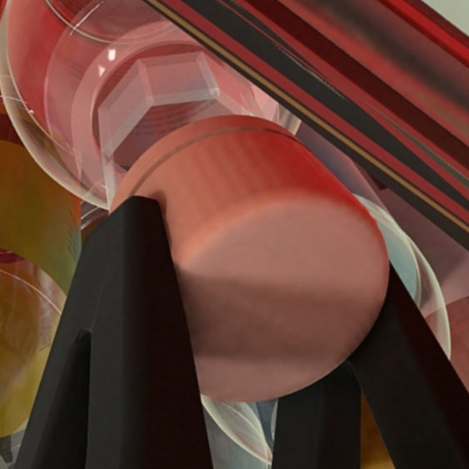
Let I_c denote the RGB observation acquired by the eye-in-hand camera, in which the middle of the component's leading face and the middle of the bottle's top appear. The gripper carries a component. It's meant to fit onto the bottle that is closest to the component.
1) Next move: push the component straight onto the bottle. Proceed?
Not yet. Swing the component's back end 11° left and 8° towards the camera, pivoting on its leading end. Move the component 1.6 mm left and 5.4 mm towards the camera. Then slide it straight on.
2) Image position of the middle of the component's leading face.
x=216, y=220
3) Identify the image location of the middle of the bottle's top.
x=189, y=173
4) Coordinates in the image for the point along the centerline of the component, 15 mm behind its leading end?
x=260, y=282
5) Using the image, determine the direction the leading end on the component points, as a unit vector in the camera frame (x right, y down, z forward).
[-0.28, -0.51, 0.81]
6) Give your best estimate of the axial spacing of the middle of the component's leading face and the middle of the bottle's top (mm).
5.0
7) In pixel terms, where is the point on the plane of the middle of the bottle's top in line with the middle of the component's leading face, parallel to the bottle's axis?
x=210, y=204
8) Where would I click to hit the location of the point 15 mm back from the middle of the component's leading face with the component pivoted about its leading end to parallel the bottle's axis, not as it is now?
x=234, y=277
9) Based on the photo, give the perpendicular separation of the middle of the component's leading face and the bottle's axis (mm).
5.6
